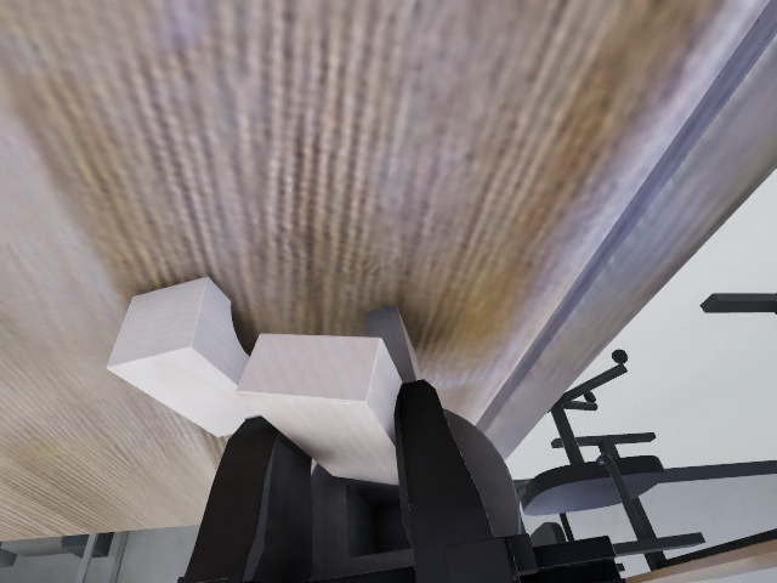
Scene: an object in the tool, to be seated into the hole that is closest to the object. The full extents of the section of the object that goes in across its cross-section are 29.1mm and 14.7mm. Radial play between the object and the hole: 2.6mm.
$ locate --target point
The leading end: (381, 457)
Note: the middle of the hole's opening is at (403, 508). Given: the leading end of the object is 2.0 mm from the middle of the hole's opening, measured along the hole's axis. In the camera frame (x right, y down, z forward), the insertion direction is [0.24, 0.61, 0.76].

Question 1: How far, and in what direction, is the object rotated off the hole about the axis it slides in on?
16.7 degrees clockwise

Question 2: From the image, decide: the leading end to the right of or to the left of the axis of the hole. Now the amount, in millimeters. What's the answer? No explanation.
left, 6 mm

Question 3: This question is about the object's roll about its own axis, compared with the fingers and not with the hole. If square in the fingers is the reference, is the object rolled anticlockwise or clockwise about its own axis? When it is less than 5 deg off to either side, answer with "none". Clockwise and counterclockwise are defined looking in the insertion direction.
clockwise

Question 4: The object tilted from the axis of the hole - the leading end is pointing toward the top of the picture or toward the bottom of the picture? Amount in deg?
down, 0.3 deg

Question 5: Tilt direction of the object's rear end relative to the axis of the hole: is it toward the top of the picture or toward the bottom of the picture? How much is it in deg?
up, 0.3 deg

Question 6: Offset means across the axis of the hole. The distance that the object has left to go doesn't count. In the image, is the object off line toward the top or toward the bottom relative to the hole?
Toward the top

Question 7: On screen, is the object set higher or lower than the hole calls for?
higher
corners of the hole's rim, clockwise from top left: (345, 483), (455, 463), (470, 538), (348, 558)
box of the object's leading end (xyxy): [332, 429, 430, 489]
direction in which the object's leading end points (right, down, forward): [0.24, 0.61, 0.76]
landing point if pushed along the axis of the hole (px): (382, 459)
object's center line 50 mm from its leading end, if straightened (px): (324, 387)
